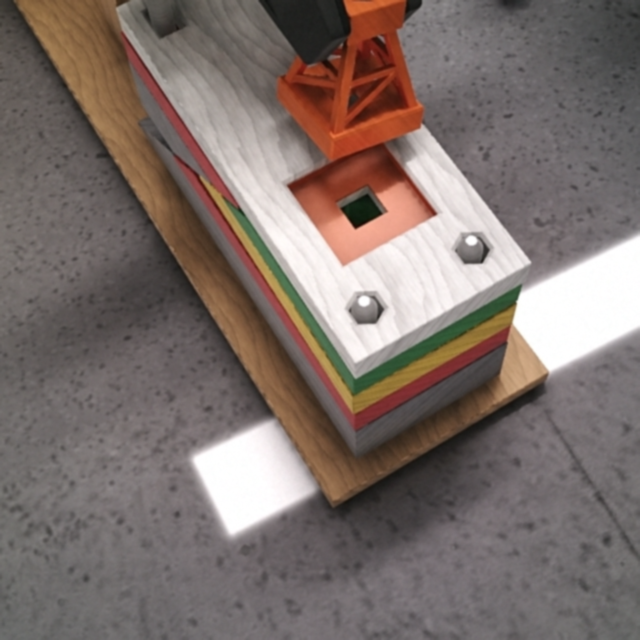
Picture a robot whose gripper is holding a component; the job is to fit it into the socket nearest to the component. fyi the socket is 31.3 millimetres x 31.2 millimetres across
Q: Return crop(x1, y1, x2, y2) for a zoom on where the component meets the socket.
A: crop(180, 0, 560, 380)
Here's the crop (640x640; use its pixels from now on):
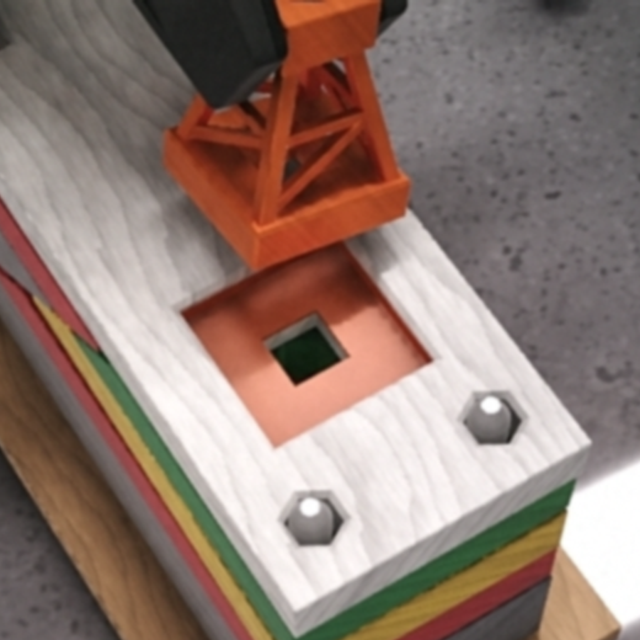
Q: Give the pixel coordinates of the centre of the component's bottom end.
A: (283, 192)
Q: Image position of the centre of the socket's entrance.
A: (305, 332)
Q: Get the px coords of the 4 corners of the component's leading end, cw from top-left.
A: (161, 166), (311, 117), (407, 219), (253, 275)
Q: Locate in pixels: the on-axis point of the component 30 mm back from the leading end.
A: (299, 43)
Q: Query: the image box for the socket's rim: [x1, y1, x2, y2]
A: [173, 221, 439, 450]
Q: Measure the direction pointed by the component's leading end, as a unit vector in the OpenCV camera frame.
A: [-0.06, 0.64, 0.76]
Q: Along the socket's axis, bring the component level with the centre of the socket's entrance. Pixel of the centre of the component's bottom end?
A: (284, 218)
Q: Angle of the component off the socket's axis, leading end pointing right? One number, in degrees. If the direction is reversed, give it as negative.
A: -6
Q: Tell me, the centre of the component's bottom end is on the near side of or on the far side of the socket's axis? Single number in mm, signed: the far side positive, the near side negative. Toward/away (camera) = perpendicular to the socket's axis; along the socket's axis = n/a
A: +22.8
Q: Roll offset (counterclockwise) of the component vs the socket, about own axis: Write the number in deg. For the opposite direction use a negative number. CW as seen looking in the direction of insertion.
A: 0
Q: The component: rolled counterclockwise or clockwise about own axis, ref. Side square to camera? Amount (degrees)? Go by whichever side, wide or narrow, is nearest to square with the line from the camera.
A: Counterclockwise, 36°
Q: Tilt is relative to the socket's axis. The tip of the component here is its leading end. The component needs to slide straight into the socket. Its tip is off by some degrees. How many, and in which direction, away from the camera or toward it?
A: 15 degrees, toward the camera.
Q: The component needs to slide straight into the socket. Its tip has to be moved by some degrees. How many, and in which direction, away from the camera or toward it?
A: 15 degrees, away from the camera.
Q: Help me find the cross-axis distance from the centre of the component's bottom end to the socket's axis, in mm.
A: 23.0 mm
